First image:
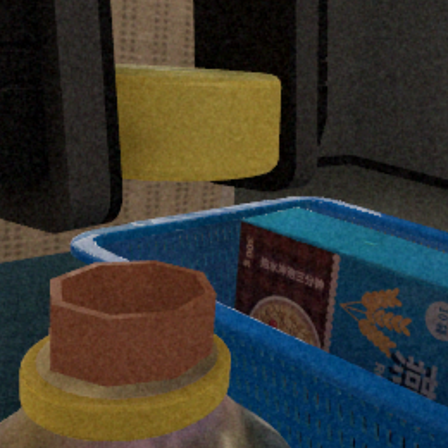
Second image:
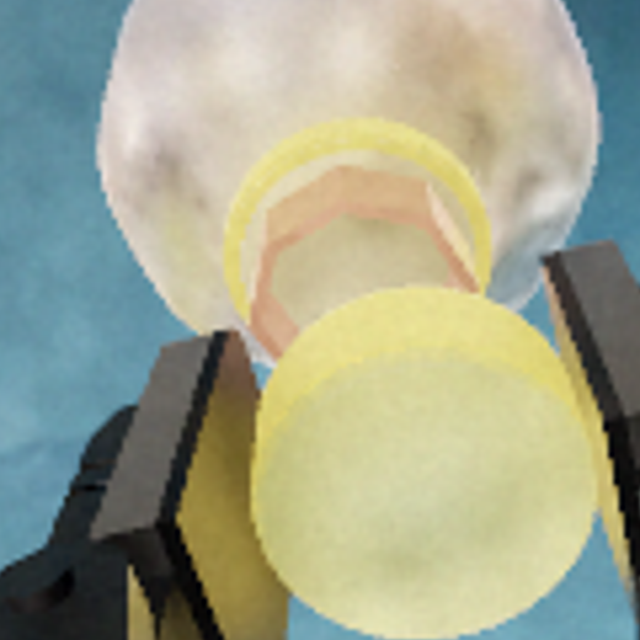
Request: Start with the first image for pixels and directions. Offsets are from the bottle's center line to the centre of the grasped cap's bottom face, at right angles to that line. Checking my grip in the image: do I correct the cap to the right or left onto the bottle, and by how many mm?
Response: Left, 5 mm
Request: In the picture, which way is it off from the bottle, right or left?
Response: right
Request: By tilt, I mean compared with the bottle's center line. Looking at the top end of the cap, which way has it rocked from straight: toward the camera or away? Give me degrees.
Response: Away from the camera, 2°
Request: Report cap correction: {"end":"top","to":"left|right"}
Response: {"end":"top","to":"right"}
